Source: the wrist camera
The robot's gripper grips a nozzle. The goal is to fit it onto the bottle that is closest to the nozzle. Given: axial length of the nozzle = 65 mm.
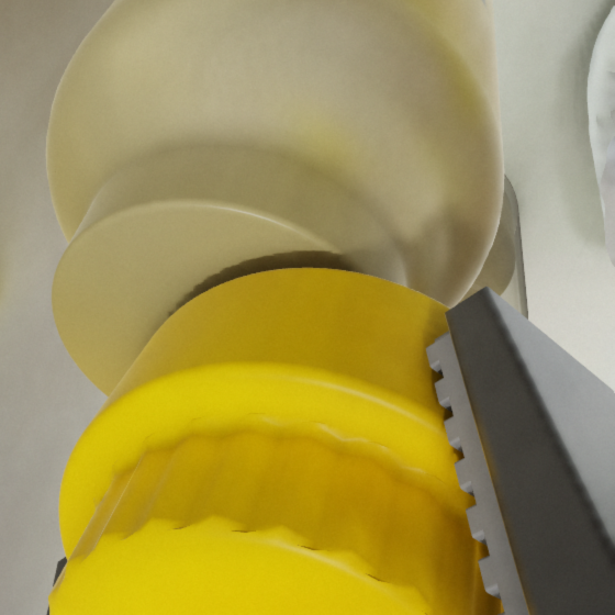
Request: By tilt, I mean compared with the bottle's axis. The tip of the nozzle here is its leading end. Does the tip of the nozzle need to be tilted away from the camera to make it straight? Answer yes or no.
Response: no
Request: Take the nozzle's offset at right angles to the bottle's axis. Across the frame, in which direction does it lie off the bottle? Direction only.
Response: right
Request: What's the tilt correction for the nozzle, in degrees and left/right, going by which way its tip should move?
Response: 6° left
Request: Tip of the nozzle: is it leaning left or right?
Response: Right.
